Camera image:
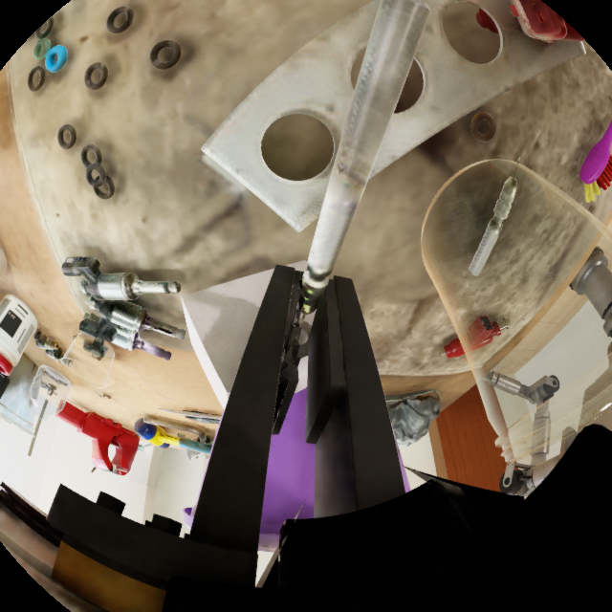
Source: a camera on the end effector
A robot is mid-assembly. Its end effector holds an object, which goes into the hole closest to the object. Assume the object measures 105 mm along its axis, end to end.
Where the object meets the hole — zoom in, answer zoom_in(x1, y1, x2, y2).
zoom_in(260, 240, 390, 370)
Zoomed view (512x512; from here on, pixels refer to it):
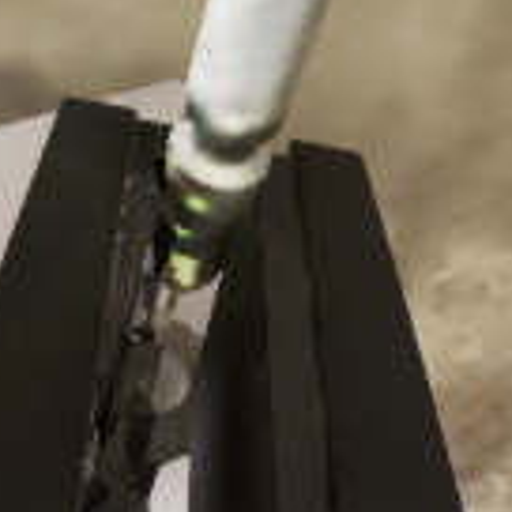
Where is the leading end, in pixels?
(160, 331)
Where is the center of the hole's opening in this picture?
(149, 379)
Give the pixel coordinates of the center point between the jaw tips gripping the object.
(181, 265)
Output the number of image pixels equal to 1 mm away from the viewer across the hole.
7.7
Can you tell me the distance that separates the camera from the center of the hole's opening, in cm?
10.6 cm
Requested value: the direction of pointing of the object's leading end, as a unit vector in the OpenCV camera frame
[-0.16, 0.49, 0.85]
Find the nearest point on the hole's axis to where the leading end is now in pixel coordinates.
(153, 365)
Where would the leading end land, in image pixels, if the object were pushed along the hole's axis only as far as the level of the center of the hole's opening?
(157, 345)
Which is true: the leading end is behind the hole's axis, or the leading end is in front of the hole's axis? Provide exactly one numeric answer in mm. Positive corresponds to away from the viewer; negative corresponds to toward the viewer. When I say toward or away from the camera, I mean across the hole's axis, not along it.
4.6
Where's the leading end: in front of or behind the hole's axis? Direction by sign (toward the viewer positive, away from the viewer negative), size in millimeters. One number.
-4.6
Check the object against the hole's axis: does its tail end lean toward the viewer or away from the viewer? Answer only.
toward
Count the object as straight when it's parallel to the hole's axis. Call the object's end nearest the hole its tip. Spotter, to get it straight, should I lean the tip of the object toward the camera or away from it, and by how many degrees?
Toward the camera, 14°
